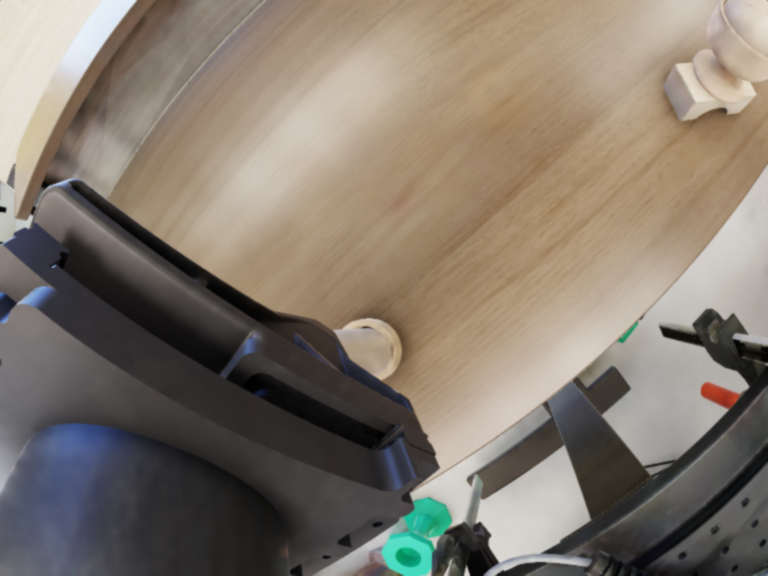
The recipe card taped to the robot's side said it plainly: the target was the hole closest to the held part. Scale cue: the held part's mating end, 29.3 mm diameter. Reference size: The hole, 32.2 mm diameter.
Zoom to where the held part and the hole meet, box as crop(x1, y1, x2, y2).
crop(300, 290, 420, 410)
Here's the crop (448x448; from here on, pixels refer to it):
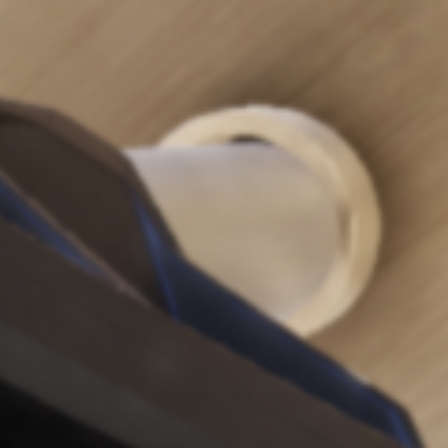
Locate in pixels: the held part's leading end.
[255, 232]
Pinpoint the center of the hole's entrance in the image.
[236, 233]
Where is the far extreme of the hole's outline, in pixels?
[151, 257]
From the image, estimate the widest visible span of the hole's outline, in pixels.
198
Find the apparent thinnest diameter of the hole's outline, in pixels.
179
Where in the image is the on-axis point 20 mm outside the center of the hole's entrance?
[185, 247]
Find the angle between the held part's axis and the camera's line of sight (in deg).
22
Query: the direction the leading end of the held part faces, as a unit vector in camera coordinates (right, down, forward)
[0.33, 0.08, 0.94]
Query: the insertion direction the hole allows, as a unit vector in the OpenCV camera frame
[0.33, 0.05, 0.94]
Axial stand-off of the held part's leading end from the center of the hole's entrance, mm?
1 mm
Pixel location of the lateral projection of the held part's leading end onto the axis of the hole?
[235, 233]
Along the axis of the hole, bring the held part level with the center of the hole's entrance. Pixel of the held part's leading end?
[256, 231]
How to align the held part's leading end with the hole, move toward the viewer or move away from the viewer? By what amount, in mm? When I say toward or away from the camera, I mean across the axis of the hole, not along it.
3 mm away
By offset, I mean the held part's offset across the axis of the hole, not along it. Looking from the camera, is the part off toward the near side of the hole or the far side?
Near side
